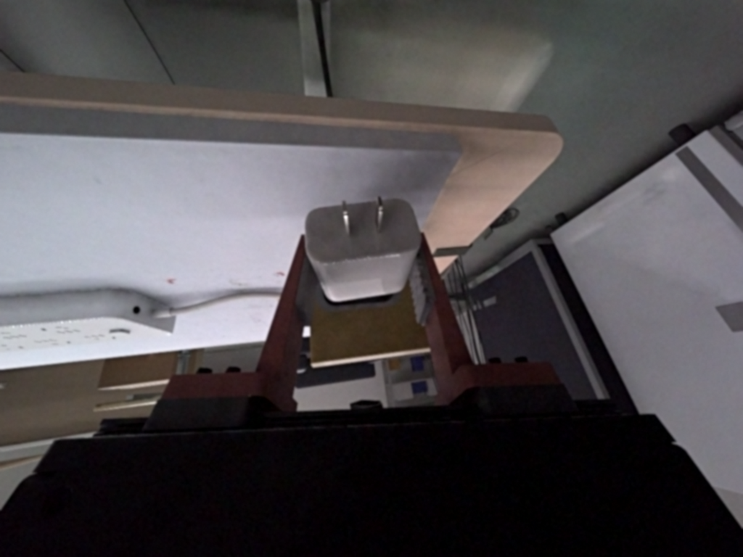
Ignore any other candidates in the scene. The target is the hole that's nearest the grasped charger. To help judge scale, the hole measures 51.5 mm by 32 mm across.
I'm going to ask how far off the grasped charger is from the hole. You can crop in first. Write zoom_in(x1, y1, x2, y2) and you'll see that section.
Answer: zoom_in(210, 170, 410, 370)
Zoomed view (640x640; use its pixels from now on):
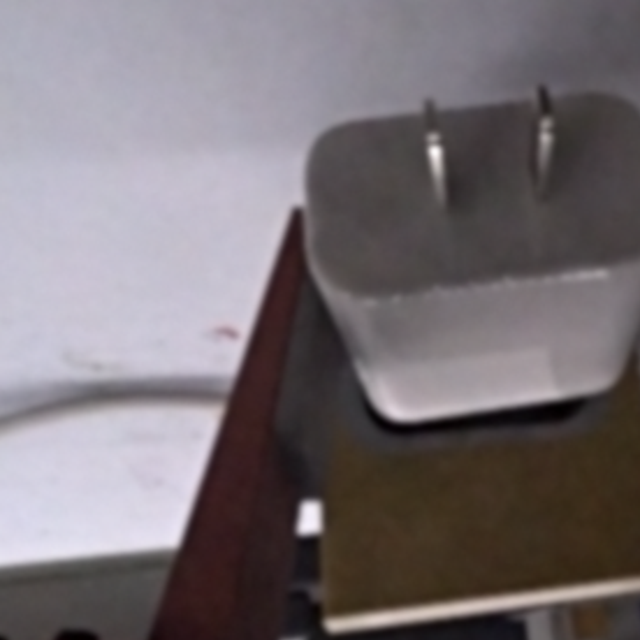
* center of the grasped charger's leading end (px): [492, 341]
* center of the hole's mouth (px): [475, 362]
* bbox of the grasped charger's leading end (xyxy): [362, 263, 629, 428]
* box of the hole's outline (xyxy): [359, 297, 586, 435]
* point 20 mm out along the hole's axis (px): [488, 325]
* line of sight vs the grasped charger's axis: 25 degrees
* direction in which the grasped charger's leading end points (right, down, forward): [-0.02, 0.41, 0.91]
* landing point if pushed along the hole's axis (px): [471, 396]
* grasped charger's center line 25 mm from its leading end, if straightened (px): [516, 277]

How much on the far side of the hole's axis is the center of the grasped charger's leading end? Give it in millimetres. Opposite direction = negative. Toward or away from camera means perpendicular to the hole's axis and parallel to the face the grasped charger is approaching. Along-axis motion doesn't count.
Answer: -8.1

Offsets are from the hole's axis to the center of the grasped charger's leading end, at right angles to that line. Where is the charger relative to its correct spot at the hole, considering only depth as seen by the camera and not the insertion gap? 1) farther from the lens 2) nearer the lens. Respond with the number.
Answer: 2

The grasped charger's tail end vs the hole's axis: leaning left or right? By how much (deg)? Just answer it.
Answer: left, 9 degrees

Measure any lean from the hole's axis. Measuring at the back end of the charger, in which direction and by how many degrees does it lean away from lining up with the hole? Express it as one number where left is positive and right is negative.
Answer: +9°

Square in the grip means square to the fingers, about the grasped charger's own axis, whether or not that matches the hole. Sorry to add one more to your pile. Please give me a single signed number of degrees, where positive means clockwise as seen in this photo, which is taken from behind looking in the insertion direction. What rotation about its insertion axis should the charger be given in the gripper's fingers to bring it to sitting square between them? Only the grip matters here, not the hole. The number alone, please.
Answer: 8
